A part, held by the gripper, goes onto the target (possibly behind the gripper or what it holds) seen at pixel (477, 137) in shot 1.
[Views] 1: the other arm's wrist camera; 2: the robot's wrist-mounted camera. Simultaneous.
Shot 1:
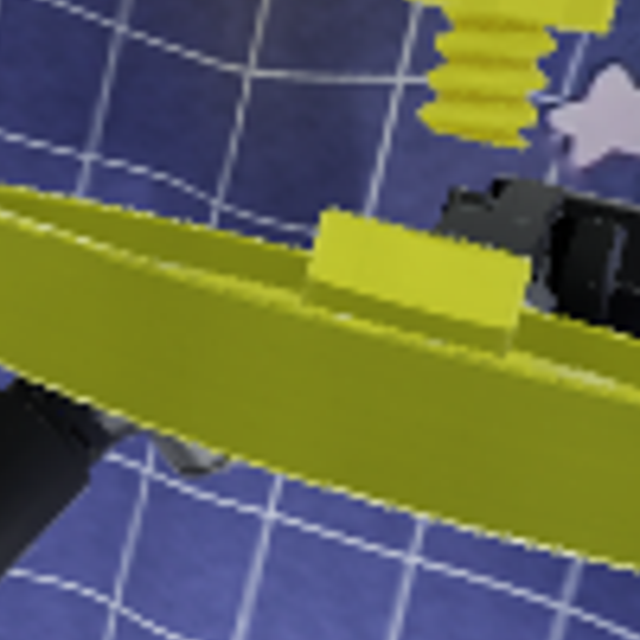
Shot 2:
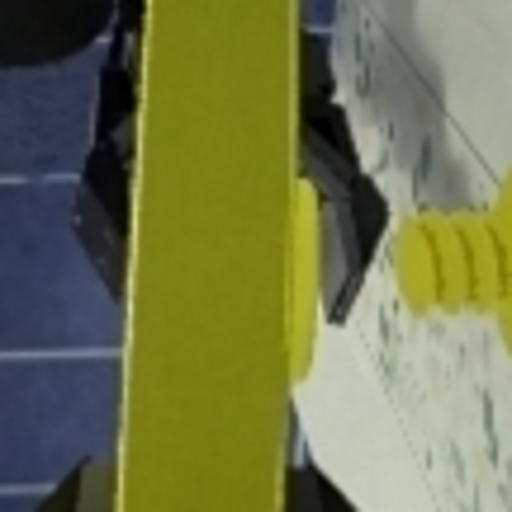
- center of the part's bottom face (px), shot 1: (426, 233)
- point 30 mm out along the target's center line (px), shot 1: (442, 284)
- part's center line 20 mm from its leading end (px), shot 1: (401, 331)
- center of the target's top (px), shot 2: (409, 265)
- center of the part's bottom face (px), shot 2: (307, 280)
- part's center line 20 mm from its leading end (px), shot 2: (209, 276)
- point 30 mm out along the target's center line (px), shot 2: (265, 268)
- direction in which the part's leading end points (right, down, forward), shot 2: [1.00, 0.05, 0.07]
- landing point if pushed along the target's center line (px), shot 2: (402, 277)
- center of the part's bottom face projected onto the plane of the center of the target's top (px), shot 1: (450, 132)
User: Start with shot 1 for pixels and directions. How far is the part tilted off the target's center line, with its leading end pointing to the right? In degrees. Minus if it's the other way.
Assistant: 1
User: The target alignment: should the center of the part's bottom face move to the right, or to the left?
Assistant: right
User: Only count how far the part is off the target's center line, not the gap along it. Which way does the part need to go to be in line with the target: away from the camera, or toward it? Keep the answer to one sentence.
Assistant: It needs to go away from the camera.
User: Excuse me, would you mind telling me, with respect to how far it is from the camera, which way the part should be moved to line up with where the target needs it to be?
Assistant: Farther from the camera
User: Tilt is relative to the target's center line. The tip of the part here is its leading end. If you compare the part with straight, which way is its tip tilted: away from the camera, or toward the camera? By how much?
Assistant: Away from the camera, 8 degrees
